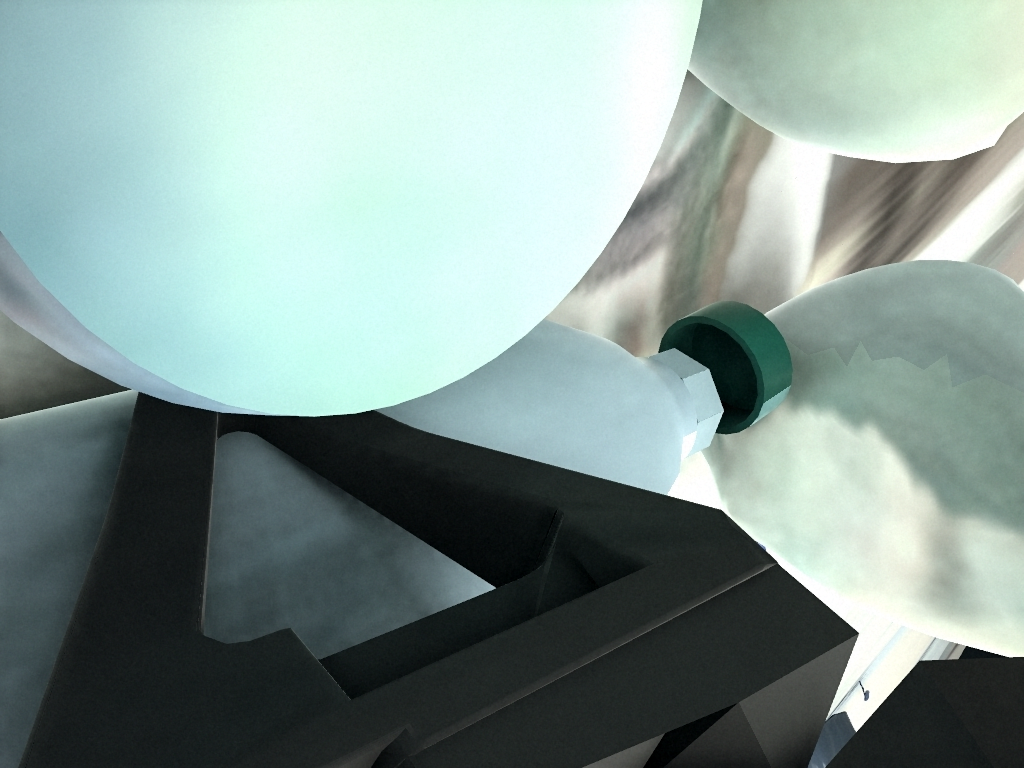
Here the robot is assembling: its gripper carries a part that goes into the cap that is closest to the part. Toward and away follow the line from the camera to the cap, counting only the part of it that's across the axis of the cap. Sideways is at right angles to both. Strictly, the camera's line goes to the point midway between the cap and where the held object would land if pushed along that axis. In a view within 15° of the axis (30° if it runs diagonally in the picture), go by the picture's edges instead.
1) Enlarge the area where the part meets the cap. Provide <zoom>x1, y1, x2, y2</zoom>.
<zoom>410, 250, 770, 610</zoom>
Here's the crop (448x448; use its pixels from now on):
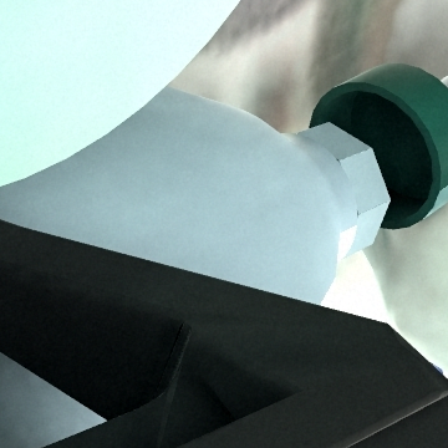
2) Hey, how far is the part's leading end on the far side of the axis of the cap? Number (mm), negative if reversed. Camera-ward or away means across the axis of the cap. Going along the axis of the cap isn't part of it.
+3.2
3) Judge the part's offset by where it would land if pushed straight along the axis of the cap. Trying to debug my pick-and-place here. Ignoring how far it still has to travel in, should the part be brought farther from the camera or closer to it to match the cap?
Closer
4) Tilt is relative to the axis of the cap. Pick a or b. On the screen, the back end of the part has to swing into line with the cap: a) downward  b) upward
a
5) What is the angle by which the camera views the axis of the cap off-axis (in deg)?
43°
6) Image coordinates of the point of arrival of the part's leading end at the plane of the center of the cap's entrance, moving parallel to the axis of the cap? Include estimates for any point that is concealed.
(364, 167)
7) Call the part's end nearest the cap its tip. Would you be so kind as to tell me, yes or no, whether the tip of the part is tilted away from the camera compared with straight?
Yes
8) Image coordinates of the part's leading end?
(330, 188)
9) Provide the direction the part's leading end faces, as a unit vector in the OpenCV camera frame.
[0.73, -0.23, 0.65]
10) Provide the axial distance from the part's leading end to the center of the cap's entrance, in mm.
11.9 mm
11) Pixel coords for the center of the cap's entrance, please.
(370, 157)
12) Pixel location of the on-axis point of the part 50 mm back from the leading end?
(164, 257)
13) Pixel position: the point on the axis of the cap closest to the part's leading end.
(336, 177)
